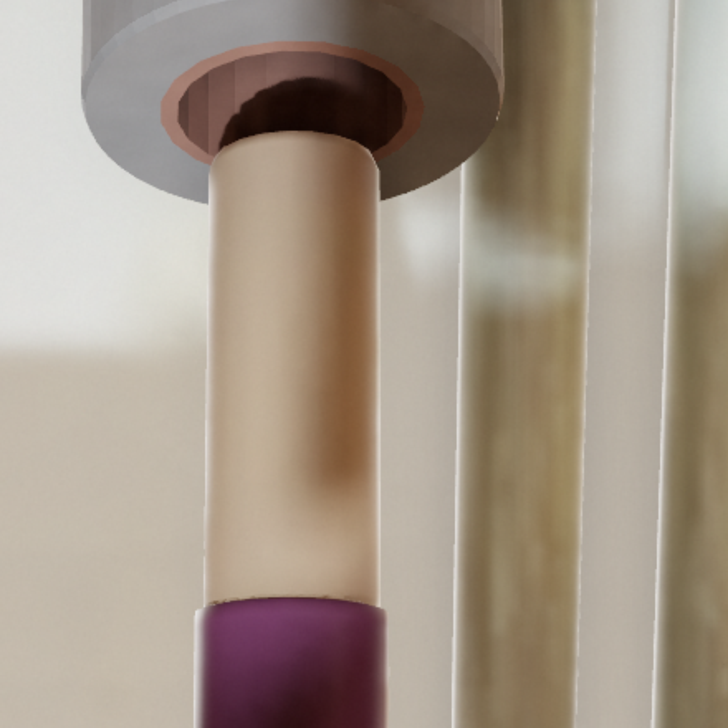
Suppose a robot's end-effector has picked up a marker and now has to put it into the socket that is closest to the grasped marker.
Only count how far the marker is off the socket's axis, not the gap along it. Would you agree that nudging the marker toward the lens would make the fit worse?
Yes

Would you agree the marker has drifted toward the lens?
Yes

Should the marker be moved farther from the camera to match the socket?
Yes

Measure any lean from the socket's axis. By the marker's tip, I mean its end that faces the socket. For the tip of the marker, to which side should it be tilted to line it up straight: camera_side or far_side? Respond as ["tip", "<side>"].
["tip", "far_side"]

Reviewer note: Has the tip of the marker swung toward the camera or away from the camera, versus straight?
The tip has swung 7° toward the camera.

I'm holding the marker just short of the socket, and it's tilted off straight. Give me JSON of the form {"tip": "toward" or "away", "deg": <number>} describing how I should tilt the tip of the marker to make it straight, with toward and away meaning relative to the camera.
{"tip": "away", "deg": 7}
